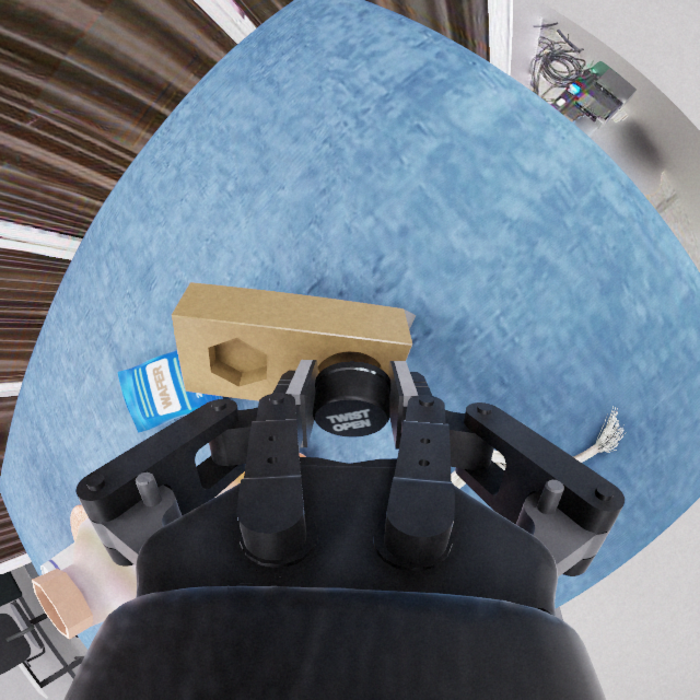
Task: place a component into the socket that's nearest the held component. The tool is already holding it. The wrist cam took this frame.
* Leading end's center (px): (353, 386)
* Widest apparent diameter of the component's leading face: 77 px
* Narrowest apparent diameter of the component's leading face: 45 px
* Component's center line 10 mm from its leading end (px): (352, 405)
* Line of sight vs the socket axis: 46°
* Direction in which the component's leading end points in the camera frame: [0.03, -0.74, 0.67]
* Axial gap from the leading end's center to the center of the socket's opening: 18.8 mm
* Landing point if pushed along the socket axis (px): (351, 356)
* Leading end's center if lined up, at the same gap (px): (350, 406)
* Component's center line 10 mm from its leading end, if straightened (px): (354, 404)
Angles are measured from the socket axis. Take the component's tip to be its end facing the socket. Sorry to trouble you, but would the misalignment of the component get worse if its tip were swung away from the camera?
No
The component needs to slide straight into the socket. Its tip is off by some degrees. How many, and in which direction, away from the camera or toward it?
6 degrees, toward the camera.
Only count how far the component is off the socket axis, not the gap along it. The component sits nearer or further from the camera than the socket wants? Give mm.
Nearer, 13.7 mm.
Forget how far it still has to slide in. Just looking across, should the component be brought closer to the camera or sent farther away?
farther away
